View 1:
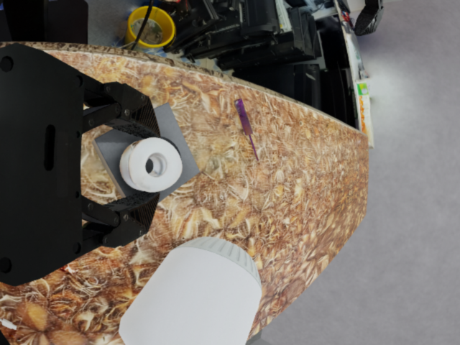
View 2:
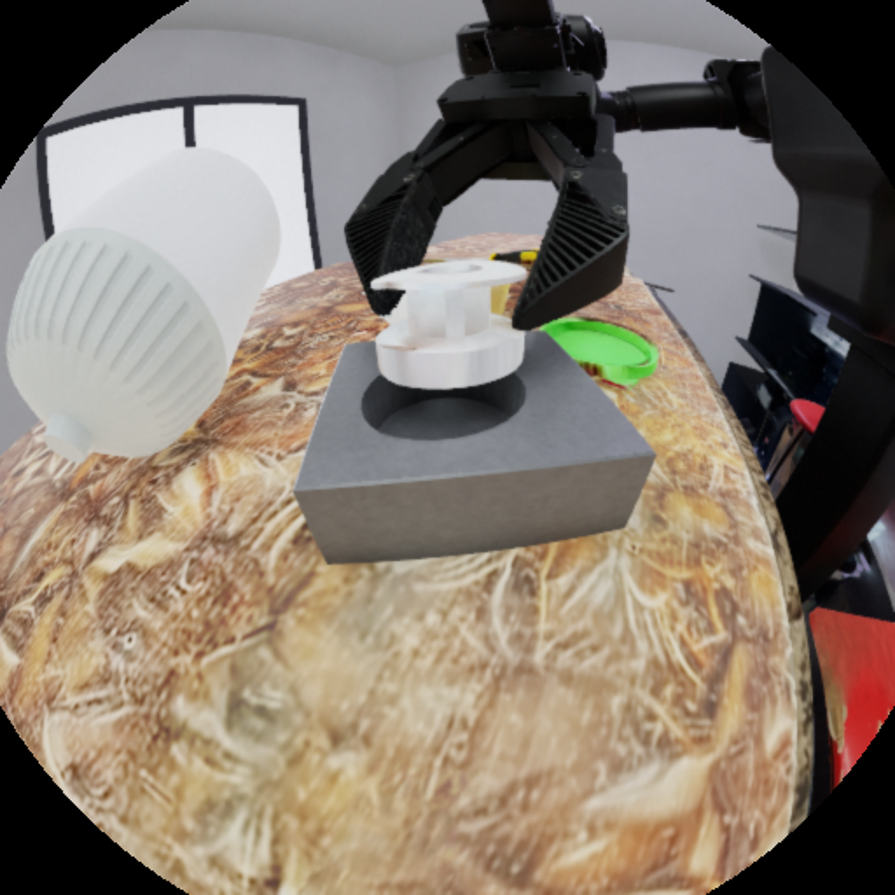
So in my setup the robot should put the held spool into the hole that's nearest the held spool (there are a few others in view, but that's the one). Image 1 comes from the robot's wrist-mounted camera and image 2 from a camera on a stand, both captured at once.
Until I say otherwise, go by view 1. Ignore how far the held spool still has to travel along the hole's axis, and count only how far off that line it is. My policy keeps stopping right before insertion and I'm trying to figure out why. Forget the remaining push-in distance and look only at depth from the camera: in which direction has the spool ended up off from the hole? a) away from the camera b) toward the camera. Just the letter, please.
b
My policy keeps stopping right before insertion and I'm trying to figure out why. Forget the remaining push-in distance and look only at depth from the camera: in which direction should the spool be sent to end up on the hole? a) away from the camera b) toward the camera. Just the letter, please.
a
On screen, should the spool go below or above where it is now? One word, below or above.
above
